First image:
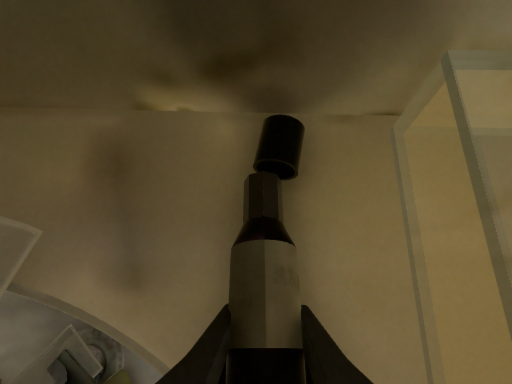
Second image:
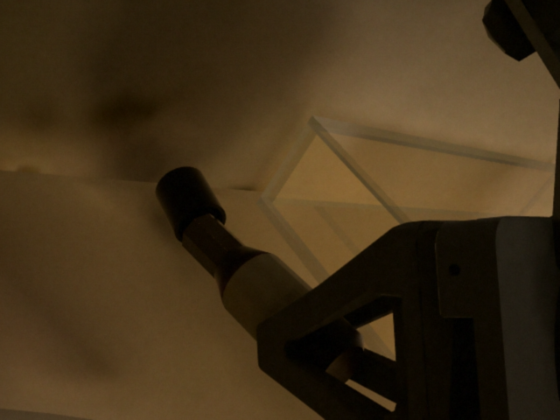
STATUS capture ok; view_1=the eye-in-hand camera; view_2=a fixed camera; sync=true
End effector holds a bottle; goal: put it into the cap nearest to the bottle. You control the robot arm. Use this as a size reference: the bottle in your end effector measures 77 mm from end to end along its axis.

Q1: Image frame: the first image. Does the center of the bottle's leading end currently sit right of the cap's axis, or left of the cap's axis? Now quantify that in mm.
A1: 5 mm left
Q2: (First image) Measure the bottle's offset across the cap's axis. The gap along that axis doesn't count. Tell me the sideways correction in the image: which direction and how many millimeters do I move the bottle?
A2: Right, 5 mm
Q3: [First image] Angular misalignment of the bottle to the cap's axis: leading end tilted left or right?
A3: Left
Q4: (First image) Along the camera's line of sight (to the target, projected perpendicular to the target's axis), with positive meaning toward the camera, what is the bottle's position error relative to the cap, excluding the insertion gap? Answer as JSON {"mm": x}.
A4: {"mm": 2}
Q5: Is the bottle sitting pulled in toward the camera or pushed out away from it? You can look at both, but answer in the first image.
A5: Pulled in toward the camera, 2 mm.
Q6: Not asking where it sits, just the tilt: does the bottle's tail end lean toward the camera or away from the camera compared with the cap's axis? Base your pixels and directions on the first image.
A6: Toward
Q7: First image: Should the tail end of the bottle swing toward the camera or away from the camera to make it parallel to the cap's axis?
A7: Away
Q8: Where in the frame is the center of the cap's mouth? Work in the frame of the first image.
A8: (275, 170)
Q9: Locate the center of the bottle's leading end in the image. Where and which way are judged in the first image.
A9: (262, 181)
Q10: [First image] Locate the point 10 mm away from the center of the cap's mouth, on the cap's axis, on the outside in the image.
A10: (271, 190)
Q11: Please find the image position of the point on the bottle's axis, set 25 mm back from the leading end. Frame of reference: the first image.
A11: (263, 234)
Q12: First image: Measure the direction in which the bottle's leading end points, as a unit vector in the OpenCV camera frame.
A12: [0.00, -0.86, 0.51]
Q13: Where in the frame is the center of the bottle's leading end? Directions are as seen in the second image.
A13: (200, 232)
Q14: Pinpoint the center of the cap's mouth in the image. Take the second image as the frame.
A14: (200, 224)
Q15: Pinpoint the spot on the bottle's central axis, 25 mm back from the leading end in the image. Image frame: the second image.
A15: (240, 271)
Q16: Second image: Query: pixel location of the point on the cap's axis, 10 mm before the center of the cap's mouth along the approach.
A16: (210, 242)
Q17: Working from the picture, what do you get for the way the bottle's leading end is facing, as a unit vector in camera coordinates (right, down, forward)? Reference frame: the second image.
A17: [-0.63, -0.54, 0.56]
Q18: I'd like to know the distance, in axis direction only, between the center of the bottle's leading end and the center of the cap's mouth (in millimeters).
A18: 8
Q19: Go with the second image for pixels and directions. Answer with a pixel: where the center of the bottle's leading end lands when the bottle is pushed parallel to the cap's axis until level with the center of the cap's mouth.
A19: (192, 219)
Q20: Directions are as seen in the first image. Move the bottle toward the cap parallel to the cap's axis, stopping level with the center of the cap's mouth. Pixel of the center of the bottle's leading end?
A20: (265, 166)
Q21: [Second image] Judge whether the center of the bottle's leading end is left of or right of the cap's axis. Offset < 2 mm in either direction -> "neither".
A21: neither
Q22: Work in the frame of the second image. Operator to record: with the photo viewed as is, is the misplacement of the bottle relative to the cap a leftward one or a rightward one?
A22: Leftward
